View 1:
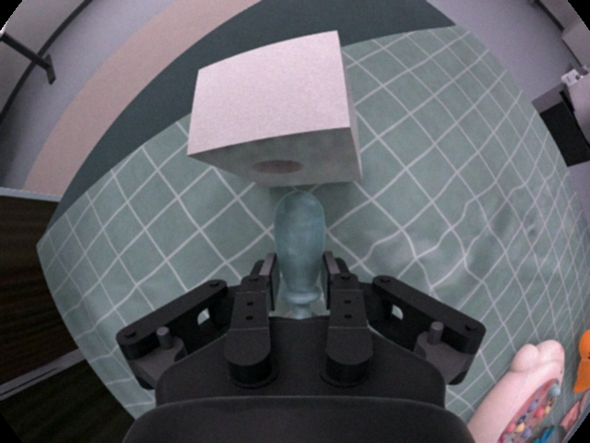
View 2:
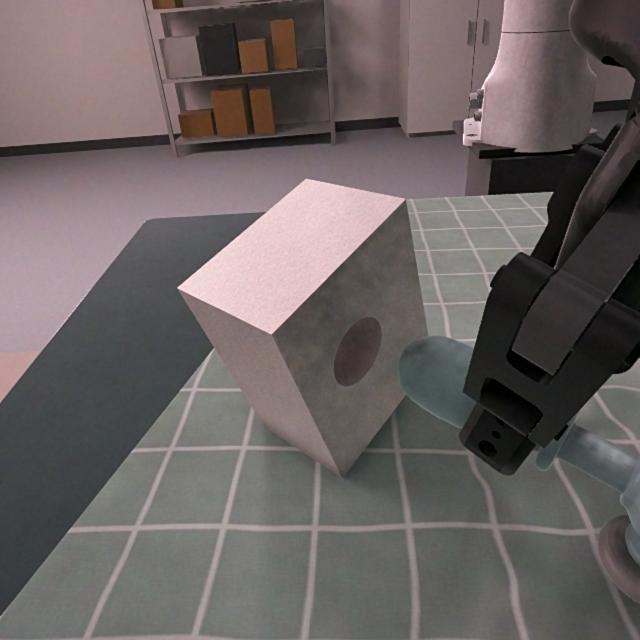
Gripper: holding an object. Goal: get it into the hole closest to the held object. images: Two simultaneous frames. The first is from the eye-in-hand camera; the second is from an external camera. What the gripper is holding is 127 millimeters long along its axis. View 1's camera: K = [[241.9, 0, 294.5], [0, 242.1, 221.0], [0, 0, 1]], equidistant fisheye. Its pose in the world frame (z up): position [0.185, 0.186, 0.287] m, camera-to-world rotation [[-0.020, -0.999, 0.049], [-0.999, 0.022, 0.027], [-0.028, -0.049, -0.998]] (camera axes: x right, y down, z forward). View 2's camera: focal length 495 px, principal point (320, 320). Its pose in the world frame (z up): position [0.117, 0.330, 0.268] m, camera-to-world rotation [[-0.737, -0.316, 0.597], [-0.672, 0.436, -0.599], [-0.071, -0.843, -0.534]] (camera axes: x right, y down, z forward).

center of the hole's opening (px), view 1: (277, 167)
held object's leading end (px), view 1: (298, 190)
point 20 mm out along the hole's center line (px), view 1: (278, 199)
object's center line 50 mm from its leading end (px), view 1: (300, 270)
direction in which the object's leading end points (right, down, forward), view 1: [-0.03, -1.00, -0.06]
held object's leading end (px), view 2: (403, 354)
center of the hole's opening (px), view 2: (358, 351)
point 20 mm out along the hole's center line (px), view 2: (398, 369)
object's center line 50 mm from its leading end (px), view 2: (515, 414)
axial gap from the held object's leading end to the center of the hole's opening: 14.3 mm
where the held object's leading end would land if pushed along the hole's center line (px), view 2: (376, 342)
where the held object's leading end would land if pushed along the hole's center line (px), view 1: (297, 167)
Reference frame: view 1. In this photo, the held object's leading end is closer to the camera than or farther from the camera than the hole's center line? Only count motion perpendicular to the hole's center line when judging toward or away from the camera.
farther
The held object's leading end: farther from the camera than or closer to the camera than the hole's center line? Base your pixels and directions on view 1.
farther
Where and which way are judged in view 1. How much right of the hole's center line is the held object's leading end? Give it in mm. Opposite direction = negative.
12.4
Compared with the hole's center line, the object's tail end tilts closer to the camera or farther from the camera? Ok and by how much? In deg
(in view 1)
farther, 7°
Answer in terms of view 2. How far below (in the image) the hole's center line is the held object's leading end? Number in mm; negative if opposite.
-6.6
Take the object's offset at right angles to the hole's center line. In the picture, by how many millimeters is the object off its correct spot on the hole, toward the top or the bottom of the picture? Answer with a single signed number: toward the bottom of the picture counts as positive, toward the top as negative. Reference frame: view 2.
-6.6 mm
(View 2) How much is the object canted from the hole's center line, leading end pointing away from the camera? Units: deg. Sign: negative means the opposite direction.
-5
